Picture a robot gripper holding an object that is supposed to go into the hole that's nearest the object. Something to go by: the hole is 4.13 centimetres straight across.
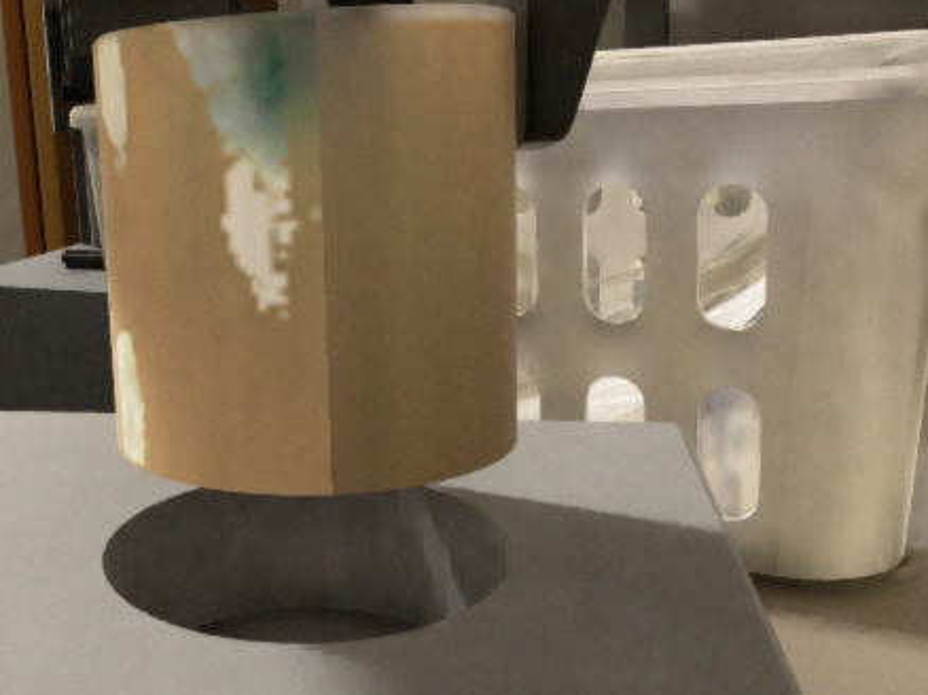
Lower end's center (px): [313, 432]
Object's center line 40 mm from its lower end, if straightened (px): [294, 30]
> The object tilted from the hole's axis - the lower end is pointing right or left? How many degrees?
Left, 0.6°
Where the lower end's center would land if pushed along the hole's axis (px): [318, 537]
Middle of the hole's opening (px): [302, 544]
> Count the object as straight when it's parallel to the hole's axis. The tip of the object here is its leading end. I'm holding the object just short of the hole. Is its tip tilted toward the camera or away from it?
Toward the camera.
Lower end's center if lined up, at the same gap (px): [296, 438]
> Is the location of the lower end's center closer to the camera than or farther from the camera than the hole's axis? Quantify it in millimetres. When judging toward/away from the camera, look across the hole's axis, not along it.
Farther, 2 mm
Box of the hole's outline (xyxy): [102, 473, 512, 643]
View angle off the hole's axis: 66.1°
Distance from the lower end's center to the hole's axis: 2 mm
